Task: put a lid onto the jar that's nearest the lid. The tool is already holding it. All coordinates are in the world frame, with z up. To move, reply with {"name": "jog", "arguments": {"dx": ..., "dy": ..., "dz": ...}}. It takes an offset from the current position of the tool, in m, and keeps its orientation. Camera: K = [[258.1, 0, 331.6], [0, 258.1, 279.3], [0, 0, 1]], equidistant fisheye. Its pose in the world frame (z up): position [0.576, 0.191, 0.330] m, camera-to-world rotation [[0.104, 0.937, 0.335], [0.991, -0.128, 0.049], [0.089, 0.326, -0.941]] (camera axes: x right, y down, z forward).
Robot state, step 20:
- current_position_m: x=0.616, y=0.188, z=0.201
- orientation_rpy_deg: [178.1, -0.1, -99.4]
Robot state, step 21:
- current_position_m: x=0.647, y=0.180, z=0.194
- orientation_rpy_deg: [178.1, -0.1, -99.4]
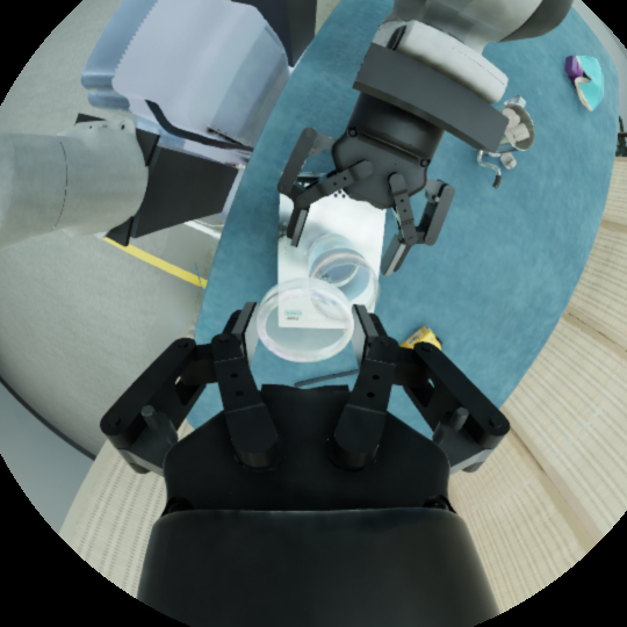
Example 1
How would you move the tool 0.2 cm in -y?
{"name": "jog", "arguments": {"dx": 0.000, "dy": -0.002, "dz": 0.000}}
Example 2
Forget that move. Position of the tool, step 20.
x=0.616, y=0.188, z=0.201
